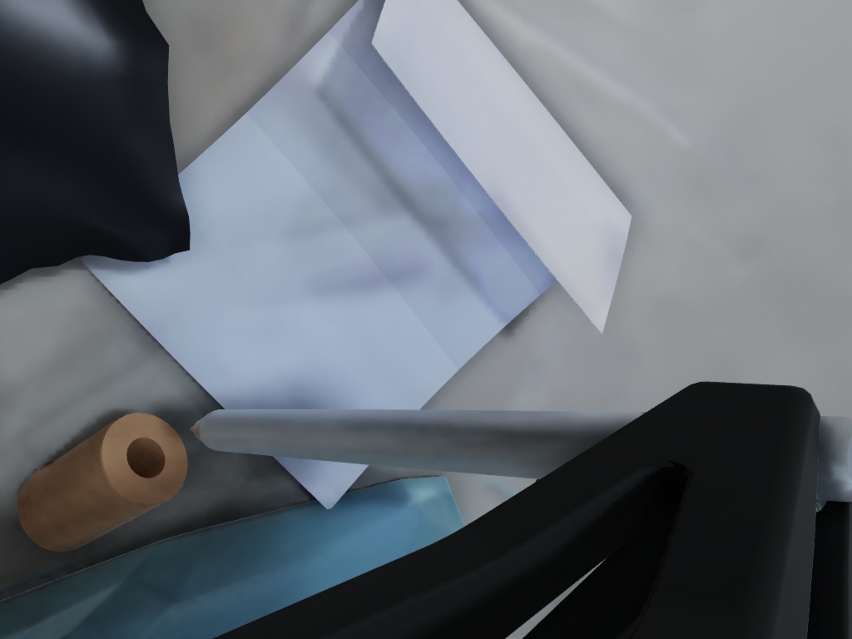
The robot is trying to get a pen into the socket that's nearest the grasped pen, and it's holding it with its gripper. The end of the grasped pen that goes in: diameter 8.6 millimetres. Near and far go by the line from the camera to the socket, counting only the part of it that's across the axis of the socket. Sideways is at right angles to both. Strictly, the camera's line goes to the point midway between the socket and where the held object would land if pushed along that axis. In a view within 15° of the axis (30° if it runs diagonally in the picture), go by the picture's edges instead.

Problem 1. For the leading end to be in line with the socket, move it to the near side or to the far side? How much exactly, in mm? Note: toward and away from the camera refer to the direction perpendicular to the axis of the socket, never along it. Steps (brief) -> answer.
Leading end at (191, 428), socket at (146, 457)
Gap along the axis ≈ 30.8 mm
Pushed straight in, it lands at (120, 471)
Its miss has a component of 29.3 px to the near side
Scale that way ≈ 3.73 px/mm
Offset = 29.3 / 3.73 = 7.9 mm
Answer: far side, 7.9 mm
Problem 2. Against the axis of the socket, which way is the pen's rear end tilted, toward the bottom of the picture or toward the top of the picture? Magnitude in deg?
down, 15 degrees
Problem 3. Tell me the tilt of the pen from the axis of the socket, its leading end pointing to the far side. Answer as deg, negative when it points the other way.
+15
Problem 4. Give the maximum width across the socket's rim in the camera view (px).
42 px
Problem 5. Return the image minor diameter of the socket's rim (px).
37 px
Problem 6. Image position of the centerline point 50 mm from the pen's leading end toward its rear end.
(324, 435)
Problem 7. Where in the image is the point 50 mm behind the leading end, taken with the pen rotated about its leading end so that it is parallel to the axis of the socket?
(340, 339)
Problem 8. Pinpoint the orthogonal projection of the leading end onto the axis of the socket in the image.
(217, 414)
